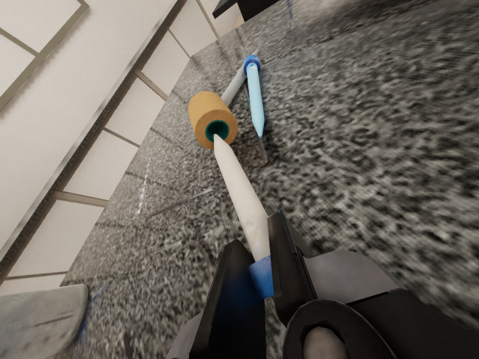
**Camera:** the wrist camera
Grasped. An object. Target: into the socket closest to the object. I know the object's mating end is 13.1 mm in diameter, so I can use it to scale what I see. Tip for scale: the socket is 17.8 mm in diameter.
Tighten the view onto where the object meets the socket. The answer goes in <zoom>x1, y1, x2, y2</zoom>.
<zoom>160, 90, 260, 190</zoom>
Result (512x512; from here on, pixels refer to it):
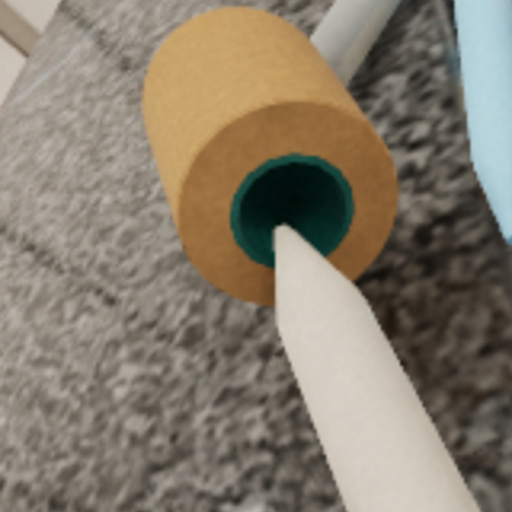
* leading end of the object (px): (283, 232)
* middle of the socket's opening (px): (293, 215)
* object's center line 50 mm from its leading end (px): (389, 462)
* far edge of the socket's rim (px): (313, 257)
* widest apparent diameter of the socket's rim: 110 px
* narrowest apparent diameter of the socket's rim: 97 px
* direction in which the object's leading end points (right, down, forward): [-0.35, -0.74, 0.57]
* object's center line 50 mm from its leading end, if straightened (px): (389, 459)
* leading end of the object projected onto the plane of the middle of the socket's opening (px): (278, 223)

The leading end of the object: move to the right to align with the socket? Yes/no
yes

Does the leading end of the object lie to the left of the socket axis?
yes
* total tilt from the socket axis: 1°
